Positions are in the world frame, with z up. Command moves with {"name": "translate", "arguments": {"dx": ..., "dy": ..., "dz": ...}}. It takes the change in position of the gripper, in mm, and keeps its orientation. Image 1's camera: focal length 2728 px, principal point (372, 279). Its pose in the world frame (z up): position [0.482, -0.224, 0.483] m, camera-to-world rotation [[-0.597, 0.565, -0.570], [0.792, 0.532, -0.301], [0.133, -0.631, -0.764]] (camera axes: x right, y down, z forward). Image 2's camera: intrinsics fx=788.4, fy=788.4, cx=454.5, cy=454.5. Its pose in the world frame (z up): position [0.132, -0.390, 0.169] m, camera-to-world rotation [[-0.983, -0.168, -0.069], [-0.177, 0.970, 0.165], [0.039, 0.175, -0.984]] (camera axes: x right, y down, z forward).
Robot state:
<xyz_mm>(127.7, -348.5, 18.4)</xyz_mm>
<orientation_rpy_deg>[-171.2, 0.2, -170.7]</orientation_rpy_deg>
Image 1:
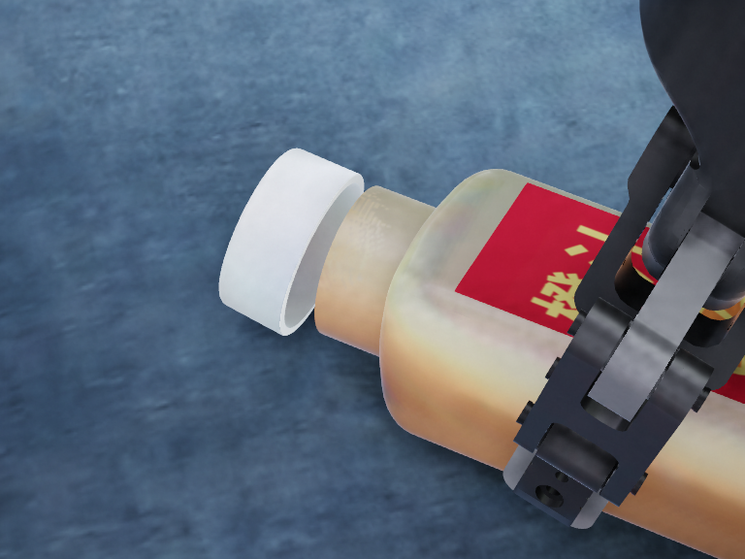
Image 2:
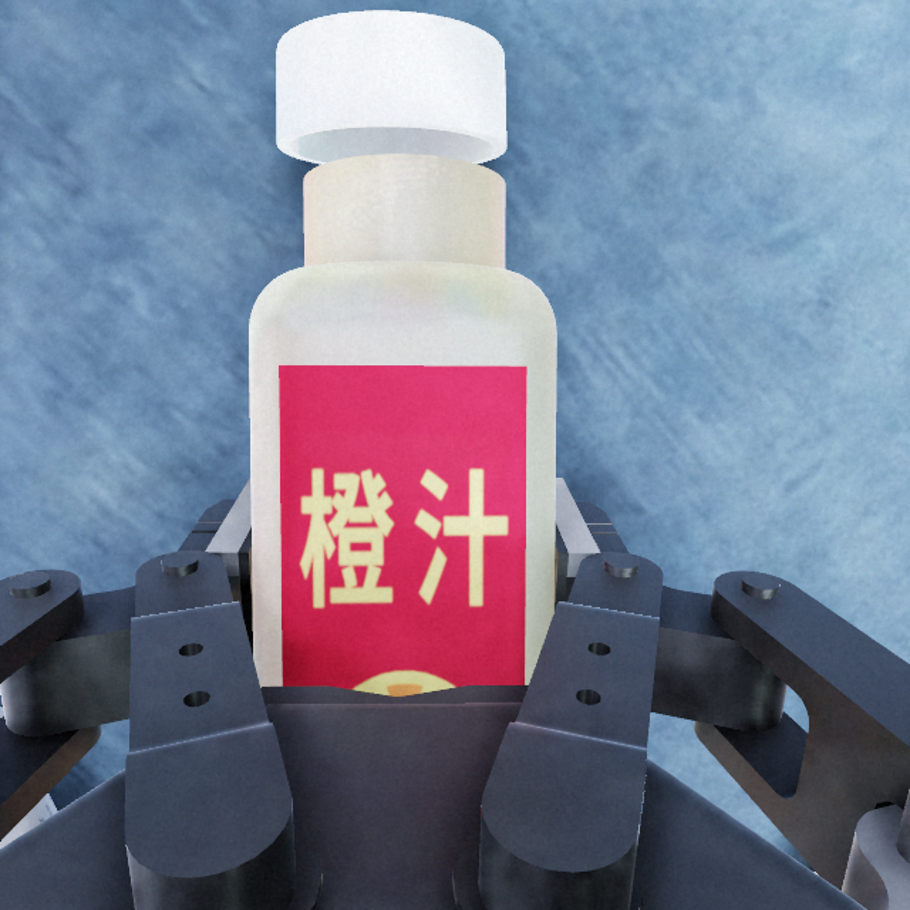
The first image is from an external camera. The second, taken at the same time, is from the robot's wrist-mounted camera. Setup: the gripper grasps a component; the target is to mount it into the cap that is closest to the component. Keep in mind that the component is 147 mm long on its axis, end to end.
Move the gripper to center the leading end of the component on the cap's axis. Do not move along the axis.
{"name": "translate", "arguments": {"dx": 2.0, "dy": 0.4, "dz": -0.2}}
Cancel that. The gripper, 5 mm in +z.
{"name": "translate", "arguments": {"dx": 0.0, "dy": 0.0, "dz": 5.0}}
